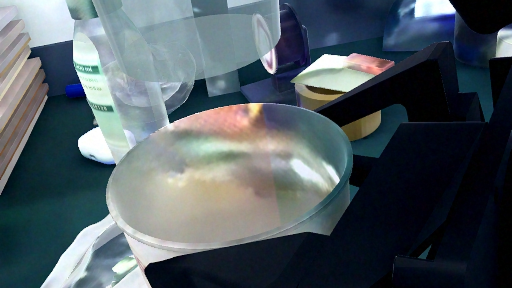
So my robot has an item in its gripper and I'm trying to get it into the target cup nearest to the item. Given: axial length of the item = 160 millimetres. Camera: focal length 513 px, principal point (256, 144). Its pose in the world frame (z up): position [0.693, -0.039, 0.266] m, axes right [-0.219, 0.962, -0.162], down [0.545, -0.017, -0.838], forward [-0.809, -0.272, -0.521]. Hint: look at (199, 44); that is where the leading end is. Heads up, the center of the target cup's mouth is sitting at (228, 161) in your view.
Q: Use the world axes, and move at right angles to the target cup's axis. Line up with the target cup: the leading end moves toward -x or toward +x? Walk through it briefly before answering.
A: Move to the right ≈ 0.6 mm, along [-0.39, 0.92, 0.00]
Move further from the camera ≈ -3.4 mm, along [-0.92, -0.39, 0.00]
x: 0.6 × -0.39 + -3.4 × -0.92 = 2.9 mm
=> +x
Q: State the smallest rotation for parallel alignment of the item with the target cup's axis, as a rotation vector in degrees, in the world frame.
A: [1, -1, 0]
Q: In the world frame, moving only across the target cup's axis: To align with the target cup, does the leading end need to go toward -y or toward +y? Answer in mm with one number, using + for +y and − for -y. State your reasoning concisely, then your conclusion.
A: Move to the right ≈ 0.6 mm, along [-0.39, 0.92, 0.00]
Move further from the camera ≈ -3.4 mm, along [-0.92, -0.39, 0.00]
y: 0.6 × 0.92 + -3.4 × -0.39 = 1.9 mm
=> 1.9
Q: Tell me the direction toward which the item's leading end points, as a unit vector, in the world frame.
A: [-0.02, -0.02, -1.00]
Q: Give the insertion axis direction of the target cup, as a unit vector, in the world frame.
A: [0.00, 0.00, -1.00]
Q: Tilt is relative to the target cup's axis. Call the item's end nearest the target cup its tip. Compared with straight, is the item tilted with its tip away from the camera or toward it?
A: It's tilted with its tip away from the camera.
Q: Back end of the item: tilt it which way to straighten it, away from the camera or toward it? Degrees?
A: Away from the camera, 2°
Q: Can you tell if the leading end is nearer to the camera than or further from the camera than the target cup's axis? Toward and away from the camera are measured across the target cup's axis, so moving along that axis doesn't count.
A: Further
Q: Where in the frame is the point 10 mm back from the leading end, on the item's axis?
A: (192, 13)
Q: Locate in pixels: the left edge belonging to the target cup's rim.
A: (112, 188)
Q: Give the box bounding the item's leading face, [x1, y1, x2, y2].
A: [117, 13, 281, 82]
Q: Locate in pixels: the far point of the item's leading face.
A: (193, 18)
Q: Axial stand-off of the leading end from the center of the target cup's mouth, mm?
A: 43.4 mm
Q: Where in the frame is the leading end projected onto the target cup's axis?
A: (201, 47)
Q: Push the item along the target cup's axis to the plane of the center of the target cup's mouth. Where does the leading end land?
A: (225, 156)
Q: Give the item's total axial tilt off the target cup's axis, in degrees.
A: 2 degrees
